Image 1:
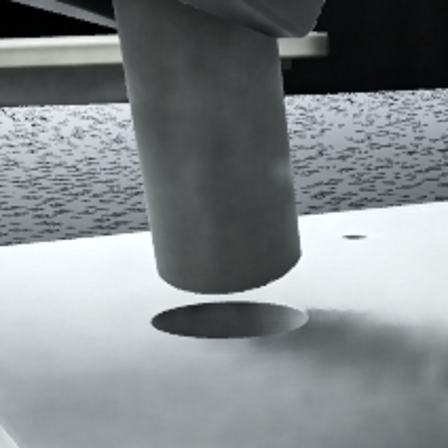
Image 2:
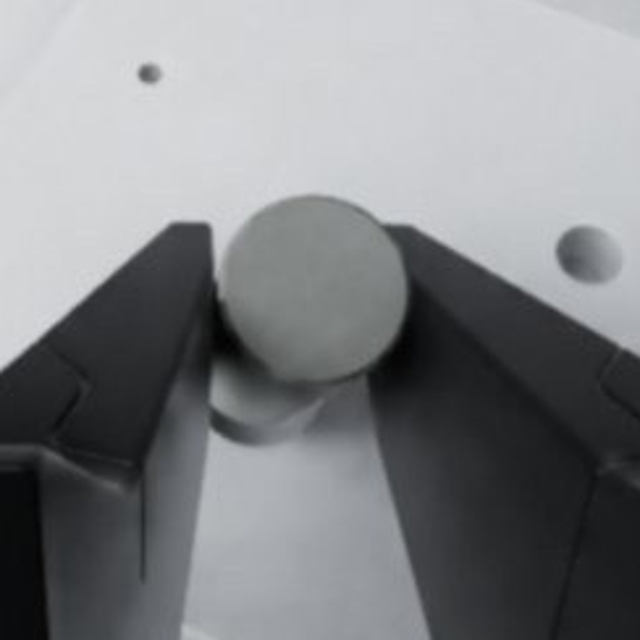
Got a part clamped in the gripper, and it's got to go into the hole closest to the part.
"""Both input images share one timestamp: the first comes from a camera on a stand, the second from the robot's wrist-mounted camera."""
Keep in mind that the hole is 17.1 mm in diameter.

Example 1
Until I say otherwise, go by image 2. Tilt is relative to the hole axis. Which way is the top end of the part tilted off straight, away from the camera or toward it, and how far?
Toward the camera, 15 degrees
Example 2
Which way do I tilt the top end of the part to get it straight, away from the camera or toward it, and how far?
Away from the camera, 15 degrees
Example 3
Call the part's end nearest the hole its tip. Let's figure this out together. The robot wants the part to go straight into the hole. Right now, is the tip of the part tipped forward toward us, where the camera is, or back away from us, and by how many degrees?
Back away from us, 15 degrees.
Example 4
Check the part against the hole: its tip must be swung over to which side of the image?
Right
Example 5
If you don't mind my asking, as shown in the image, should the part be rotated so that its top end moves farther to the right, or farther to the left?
Its top end should move 5° farther to the left.
